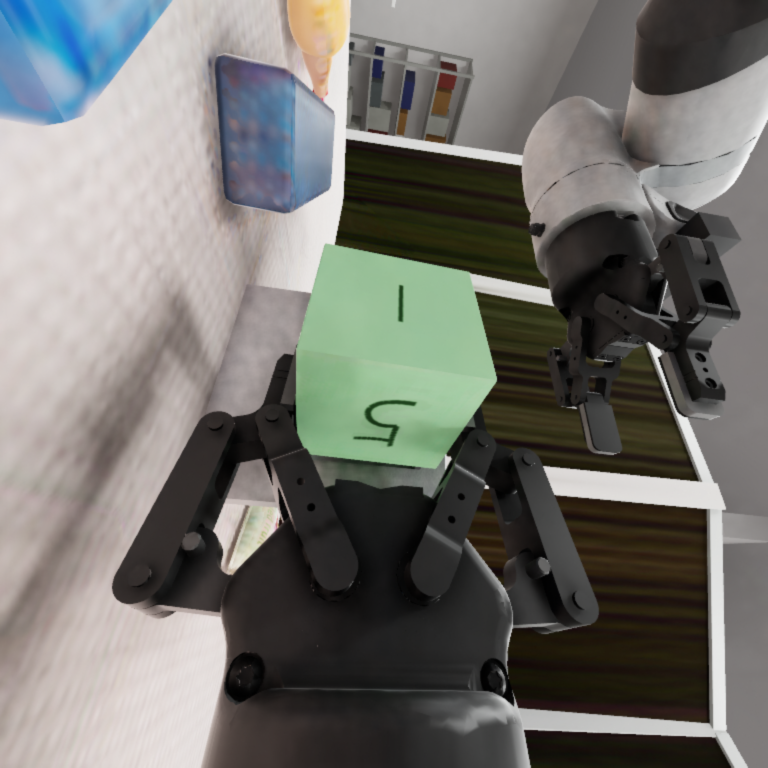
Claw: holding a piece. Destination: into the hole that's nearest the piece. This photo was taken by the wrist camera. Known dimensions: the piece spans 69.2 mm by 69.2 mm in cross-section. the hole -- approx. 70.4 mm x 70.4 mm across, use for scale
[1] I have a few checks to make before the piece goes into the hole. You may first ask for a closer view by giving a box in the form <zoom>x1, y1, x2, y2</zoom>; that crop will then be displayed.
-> <zoom>240, 250, 570, 580</zoom>
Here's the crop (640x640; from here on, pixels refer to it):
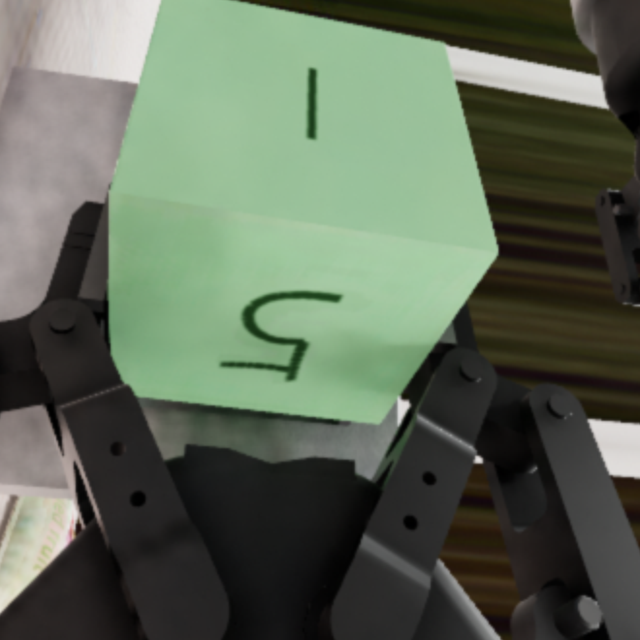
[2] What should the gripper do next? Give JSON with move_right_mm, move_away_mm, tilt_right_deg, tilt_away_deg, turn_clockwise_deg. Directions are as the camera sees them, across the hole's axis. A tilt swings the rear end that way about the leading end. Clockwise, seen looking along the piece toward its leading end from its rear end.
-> {"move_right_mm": -4.9, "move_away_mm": 4.0, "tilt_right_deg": -2, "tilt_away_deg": -14, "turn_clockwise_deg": 0}
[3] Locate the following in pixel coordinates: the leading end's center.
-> x=253, y=299
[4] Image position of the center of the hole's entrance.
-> x=236, y=298
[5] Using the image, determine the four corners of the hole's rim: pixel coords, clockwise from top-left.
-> x=136, y=185, x=352, y=211, x=350, y=426, x=95, y=402
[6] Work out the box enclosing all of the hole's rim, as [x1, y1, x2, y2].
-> [95, 185, 352, 426]
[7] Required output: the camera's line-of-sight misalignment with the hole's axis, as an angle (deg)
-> 24
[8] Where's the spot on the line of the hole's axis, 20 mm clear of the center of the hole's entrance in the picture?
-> x=242, y=269
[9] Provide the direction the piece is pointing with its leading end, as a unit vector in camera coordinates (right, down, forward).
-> [-0.20, 0.63, 0.75]
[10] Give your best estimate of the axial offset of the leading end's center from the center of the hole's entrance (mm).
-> 10.7
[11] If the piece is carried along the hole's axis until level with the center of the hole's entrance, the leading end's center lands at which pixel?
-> x=250, y=313
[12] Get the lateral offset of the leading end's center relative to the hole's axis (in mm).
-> 6.4
